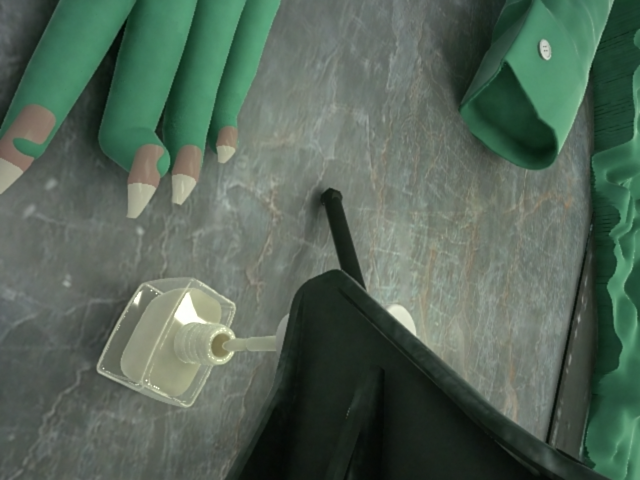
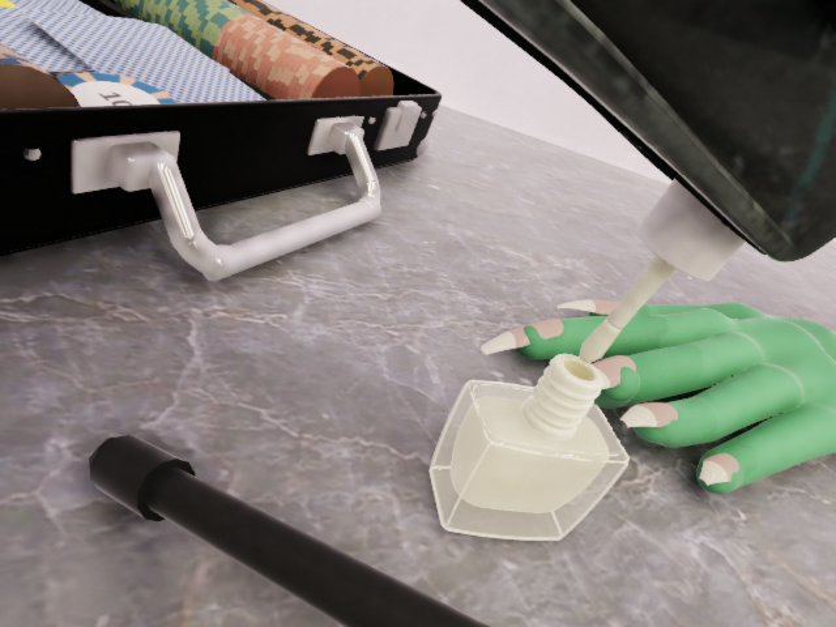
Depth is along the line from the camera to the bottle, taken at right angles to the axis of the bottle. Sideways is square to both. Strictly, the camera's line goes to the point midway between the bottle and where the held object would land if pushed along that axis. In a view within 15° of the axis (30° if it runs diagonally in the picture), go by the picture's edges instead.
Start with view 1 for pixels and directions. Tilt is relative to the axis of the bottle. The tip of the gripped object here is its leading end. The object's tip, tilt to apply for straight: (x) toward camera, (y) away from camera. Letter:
y
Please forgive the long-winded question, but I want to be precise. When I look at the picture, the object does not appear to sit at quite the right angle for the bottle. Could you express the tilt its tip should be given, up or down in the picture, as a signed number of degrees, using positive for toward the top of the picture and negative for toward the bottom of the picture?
+4.9°
